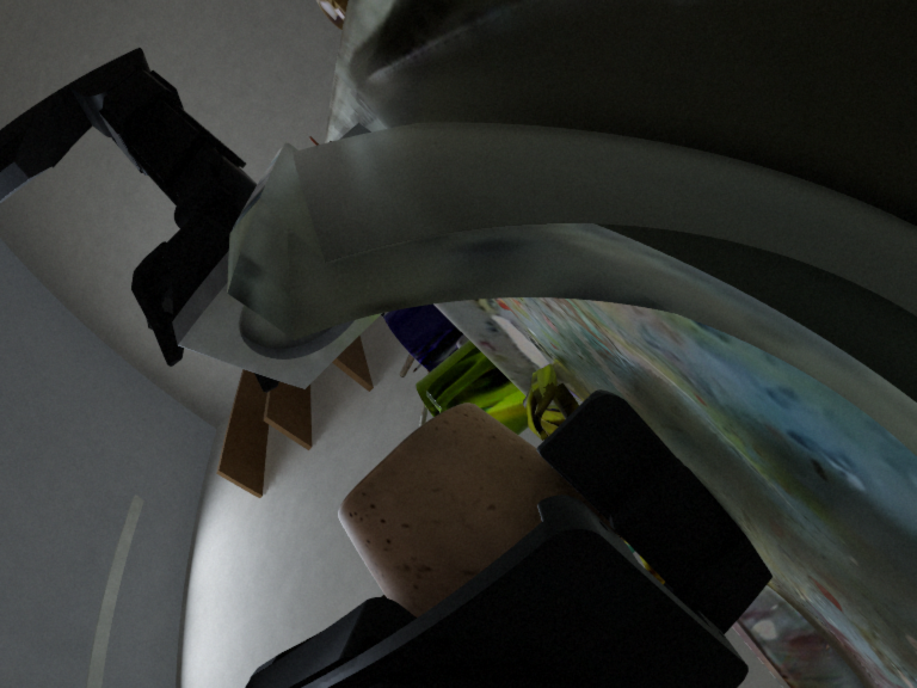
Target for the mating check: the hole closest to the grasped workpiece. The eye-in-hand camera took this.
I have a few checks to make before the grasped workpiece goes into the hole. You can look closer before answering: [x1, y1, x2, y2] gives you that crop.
[70, 118, 640, 688]
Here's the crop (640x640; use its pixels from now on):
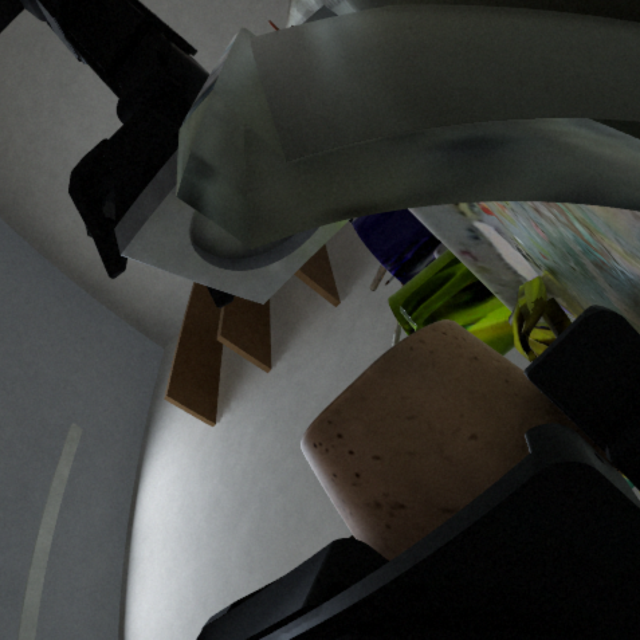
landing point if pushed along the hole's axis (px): [255, 194]
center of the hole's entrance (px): [265, 214]
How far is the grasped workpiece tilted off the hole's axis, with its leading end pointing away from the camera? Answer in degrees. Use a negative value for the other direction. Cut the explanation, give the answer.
-6
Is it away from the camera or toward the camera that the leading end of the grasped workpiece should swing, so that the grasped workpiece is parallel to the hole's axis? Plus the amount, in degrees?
away, 6°
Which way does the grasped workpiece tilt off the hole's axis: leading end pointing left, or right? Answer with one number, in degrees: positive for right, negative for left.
-6
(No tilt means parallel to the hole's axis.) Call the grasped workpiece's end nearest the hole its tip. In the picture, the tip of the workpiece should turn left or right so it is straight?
right
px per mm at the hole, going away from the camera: 1.2
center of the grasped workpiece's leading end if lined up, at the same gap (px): [384, 395]
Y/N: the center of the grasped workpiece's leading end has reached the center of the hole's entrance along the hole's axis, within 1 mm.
no
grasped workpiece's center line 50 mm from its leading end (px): [468, 480]
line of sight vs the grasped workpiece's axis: 79°
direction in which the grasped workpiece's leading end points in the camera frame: [-0.68, -0.67, 0.31]
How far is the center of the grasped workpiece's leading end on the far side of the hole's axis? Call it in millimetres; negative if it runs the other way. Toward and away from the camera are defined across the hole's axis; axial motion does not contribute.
-18.0
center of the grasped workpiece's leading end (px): [379, 384]
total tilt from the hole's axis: 8°
